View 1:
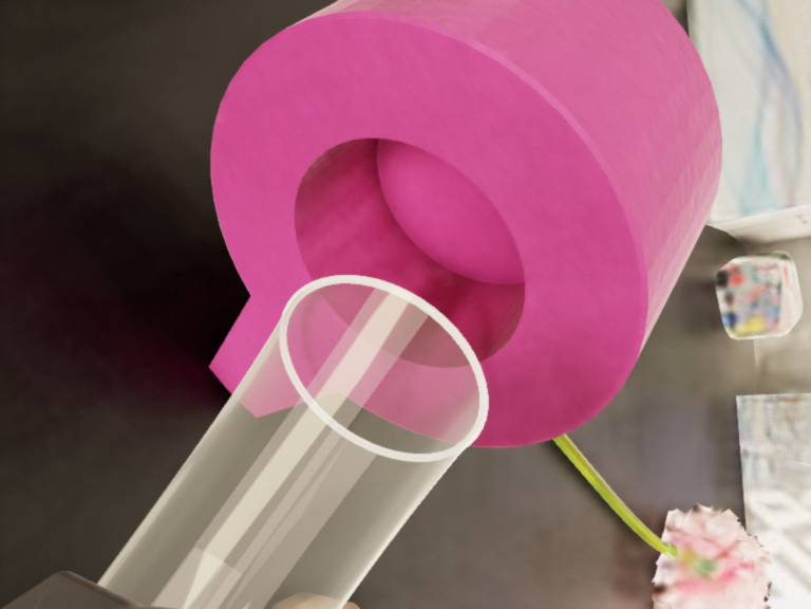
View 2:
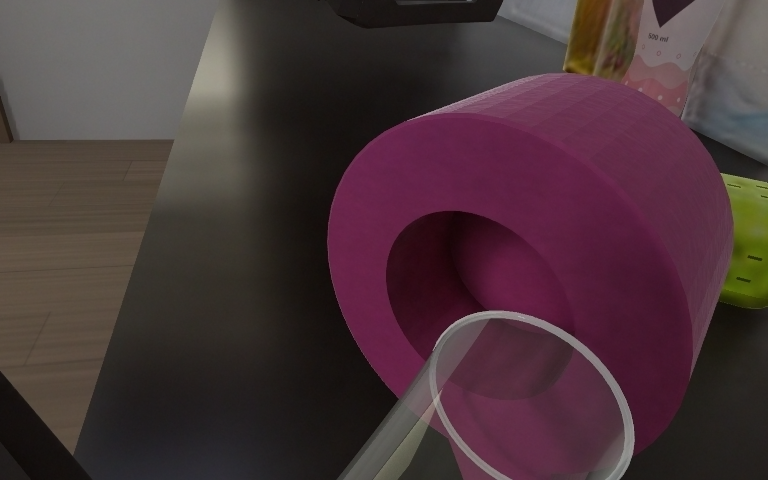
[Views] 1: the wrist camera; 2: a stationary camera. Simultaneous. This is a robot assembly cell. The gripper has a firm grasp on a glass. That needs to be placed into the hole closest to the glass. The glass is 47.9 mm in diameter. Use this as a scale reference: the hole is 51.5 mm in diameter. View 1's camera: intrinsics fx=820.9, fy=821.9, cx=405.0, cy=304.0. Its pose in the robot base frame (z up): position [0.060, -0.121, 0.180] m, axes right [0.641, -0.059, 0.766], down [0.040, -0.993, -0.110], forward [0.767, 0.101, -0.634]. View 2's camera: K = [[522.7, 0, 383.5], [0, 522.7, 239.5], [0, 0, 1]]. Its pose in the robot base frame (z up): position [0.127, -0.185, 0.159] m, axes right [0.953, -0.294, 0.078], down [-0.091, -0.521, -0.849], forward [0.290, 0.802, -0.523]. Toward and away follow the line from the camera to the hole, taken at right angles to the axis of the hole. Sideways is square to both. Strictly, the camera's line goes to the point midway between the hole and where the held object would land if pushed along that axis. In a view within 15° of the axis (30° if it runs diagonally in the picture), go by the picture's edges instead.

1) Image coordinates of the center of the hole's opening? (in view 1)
(402,261)
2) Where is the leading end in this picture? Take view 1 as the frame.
(380,371)
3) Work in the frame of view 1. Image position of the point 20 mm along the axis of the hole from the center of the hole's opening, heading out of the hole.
(347,317)
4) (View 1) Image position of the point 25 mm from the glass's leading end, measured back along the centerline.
(321,453)
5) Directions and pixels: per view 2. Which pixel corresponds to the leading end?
(521,405)
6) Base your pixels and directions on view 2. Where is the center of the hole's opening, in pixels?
(469,309)
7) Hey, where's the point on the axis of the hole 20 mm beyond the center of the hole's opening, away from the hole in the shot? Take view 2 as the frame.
(424,352)
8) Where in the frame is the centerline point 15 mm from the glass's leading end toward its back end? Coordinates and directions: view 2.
(493,445)
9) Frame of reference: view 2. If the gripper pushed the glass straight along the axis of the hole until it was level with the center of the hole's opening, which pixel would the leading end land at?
(534,386)
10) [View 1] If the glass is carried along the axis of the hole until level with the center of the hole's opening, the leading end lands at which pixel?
(398,350)
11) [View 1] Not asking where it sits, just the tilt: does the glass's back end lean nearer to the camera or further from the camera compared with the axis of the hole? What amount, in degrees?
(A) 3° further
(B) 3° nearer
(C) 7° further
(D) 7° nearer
B
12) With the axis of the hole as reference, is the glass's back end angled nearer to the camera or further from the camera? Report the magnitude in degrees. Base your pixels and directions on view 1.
Nearer, 3°
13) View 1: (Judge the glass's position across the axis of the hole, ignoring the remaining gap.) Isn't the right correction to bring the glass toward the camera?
Yes
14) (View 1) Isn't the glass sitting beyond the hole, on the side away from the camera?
Yes
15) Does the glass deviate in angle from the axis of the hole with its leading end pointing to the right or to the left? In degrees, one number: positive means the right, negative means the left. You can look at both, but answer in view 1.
-3
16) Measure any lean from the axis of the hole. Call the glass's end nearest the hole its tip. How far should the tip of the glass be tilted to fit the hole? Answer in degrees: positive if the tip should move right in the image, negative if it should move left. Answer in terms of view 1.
+3°
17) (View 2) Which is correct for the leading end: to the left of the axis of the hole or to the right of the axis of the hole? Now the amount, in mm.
Right, 23.1 mm
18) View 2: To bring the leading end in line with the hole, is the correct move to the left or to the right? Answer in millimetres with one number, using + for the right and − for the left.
-23.1
